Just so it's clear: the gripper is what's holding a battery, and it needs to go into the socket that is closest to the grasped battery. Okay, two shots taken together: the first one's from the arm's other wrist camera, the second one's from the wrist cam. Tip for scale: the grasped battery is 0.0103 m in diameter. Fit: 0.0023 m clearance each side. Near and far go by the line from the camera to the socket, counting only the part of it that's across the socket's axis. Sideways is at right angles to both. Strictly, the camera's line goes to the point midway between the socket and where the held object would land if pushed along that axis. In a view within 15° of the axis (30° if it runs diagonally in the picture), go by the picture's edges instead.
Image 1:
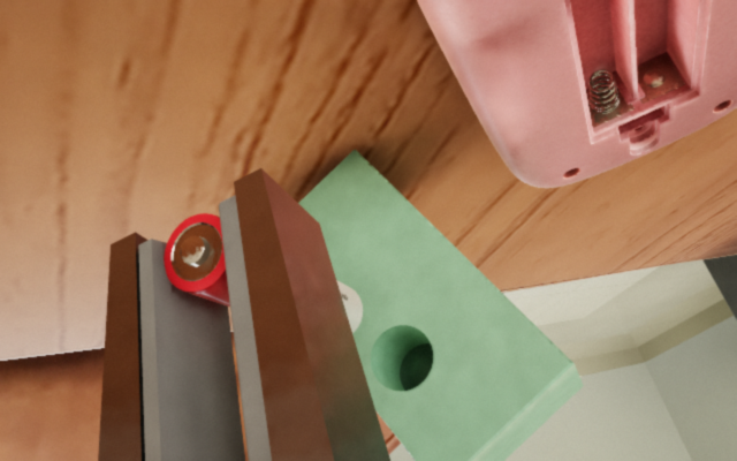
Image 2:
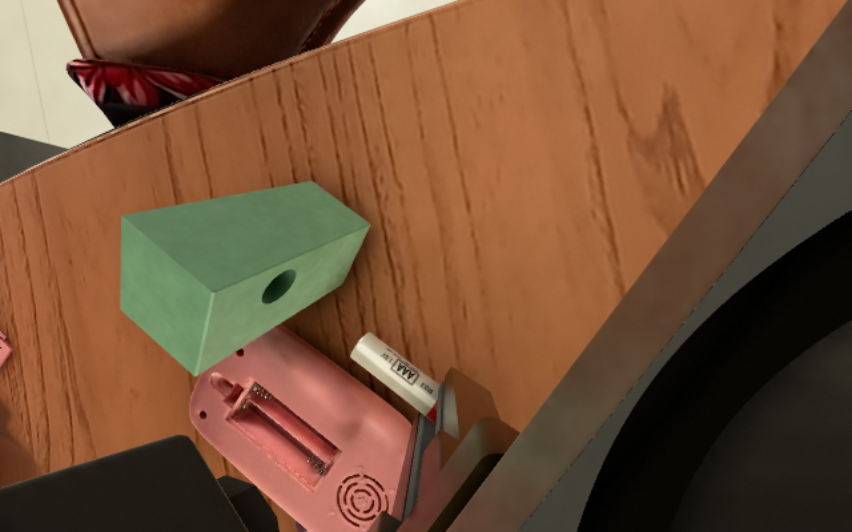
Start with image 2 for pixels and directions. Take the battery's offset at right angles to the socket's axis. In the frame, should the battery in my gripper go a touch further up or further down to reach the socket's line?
down

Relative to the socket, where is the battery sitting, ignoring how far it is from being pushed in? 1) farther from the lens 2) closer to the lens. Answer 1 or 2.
1

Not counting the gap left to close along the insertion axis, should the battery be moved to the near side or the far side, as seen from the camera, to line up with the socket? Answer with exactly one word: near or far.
near

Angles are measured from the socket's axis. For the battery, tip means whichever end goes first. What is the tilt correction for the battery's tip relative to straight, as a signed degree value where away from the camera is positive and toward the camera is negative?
-3°
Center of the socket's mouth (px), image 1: [401, 357]
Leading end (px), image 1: [337, 312]
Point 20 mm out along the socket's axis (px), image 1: [371, 340]
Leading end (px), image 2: [359, 344]
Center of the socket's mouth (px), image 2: [279, 286]
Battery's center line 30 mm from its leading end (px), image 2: [432, 399]
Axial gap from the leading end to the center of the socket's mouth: 0.0338 m
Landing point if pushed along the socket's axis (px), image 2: [285, 284]
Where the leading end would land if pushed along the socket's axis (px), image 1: [394, 346]
